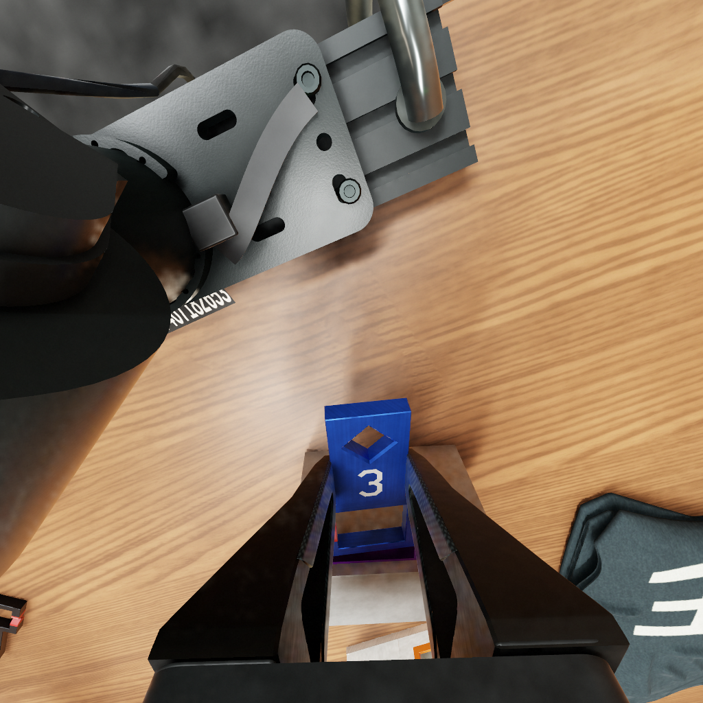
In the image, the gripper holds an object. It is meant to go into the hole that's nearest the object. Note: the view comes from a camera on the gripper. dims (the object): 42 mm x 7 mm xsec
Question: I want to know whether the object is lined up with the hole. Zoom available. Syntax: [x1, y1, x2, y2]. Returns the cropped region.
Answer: [220, 370, 480, 630]
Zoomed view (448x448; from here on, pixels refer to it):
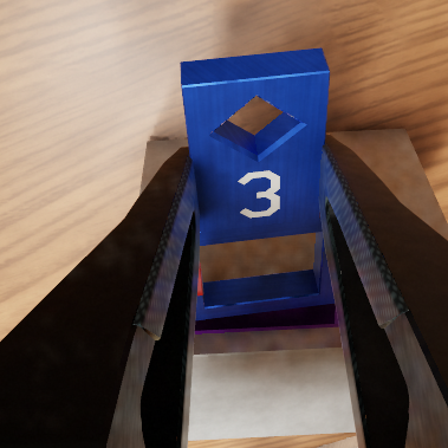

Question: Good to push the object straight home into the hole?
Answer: No. Tilt the object's tail end 10 degrees farther from the camera, pivoting on its leading end. Turn it 4 degrees clockwise, as seen from its tail end. Move the object 0.5 mm closer to the camera. Then push it straight in.

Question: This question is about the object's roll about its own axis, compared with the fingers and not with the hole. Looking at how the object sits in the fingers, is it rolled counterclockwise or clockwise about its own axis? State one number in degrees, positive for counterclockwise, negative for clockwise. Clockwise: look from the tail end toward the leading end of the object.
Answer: 5
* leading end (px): (260,299)
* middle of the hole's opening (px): (259,313)
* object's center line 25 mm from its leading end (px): (259,247)
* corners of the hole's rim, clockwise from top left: (182,304), (335,296), (341,323), (180,331)
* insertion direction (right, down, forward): [0.04, 0.91, 0.42]
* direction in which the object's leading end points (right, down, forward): [0.05, 0.83, 0.56]
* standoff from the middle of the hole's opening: 4.9 mm
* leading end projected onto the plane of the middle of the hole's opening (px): (260,311)
